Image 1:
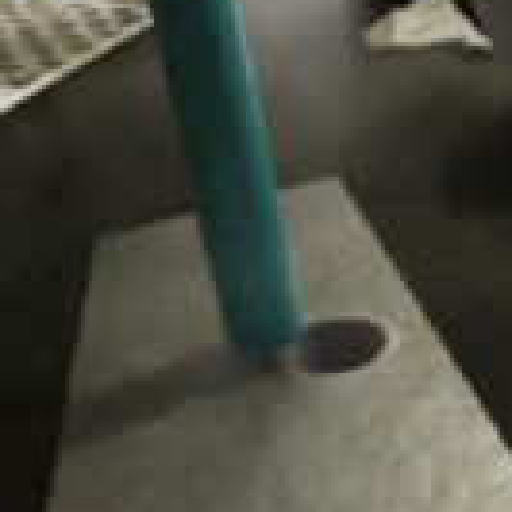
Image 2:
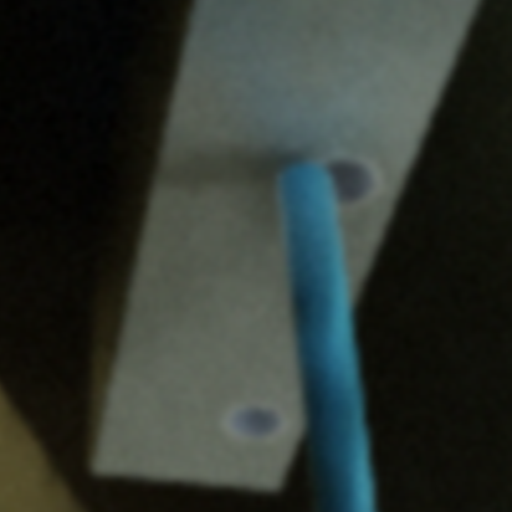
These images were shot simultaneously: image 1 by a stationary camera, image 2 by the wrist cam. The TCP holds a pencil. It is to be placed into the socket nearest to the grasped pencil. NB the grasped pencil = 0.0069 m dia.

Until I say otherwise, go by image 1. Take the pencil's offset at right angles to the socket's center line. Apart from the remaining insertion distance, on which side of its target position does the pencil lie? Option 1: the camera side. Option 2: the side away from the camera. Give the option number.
2

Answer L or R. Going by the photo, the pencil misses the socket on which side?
L

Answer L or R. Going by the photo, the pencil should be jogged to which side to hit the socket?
R

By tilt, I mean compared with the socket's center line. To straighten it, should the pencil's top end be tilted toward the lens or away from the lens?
Away from the lens, 4 degrees.

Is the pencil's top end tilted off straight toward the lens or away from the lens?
Toward the lens, 4 degrees.

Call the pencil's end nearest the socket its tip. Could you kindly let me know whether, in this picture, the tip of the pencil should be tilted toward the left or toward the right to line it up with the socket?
The tip should be tilted toward the right.

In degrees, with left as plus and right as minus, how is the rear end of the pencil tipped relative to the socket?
-5°
